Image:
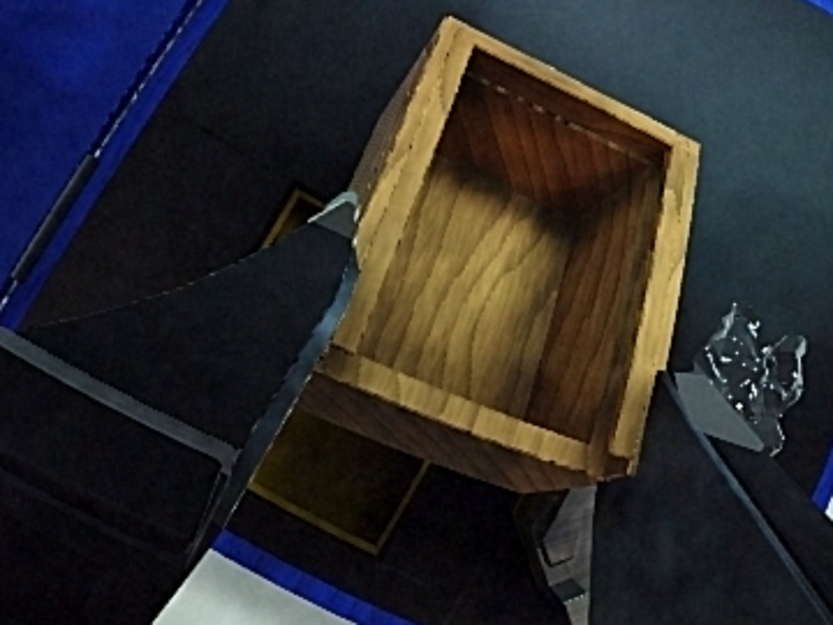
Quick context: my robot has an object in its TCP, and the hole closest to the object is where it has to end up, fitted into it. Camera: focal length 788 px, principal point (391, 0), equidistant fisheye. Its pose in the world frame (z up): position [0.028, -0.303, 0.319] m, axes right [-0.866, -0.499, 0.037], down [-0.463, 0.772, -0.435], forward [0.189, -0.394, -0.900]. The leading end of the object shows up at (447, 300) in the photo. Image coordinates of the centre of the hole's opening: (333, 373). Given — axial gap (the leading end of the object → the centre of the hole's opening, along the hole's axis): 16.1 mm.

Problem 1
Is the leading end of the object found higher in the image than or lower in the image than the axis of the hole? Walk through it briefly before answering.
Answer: Leading end at (447, 300), hole at (333, 373)
Gap along the axis ≈ 16.1 mm
Pushed straight in, it lands at (438, 306)
Its miss has a component of 67.1 px toward the top of the picture
Scale that way ≈ 5.24 px/mm
Offset = 67.1 / 5.24 = 12.8 mm
Final answer: Higher
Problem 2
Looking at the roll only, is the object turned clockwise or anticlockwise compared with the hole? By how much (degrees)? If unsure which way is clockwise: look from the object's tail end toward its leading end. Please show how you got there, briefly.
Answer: Across its leading end, its midline runs from (323, 243) to (563, 349)
Matched to the hole, that would run from (328, 232) to (559, 360)
So it's rolled about 6° anticlockwise
Final answer: Anticlockwise, 6°
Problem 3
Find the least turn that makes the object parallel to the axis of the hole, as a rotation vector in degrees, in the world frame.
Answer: [-17, 9, 0]
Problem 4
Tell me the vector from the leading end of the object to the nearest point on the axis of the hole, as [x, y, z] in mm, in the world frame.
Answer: [10.4, 20.7, 0.0]
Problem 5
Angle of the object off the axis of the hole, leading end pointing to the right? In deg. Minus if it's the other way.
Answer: -16
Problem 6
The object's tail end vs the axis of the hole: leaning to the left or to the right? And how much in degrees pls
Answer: Right, 16°
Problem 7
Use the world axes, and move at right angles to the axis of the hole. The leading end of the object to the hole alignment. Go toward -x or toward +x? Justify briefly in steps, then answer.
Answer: Move to the right ≈ -19.3 mm, along [-0.87, -0.50, 0.00]
Move toward the bottom of the picture ≈ 12.8 mm, along [-0.50, 0.87, 0.00]
x: -19.3 × -0.87 + 12.8 × -0.5 = 10.4 mm
Final answer: +x
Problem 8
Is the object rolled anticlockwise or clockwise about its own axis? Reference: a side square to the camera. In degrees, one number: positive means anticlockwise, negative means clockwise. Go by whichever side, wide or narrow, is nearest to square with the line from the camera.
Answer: 34
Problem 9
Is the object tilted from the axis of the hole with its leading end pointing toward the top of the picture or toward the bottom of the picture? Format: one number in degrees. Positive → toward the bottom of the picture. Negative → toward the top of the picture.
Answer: 11
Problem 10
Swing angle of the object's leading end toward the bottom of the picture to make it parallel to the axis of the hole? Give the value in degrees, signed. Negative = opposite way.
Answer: -11
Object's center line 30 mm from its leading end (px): (528, 244)
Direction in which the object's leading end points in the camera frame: [-0.31, 0.57, 0.76]
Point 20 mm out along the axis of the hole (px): (329, 376)
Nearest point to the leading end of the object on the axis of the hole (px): (330, 375)
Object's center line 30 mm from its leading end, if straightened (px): (471, 284)
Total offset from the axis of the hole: 23.2 mm
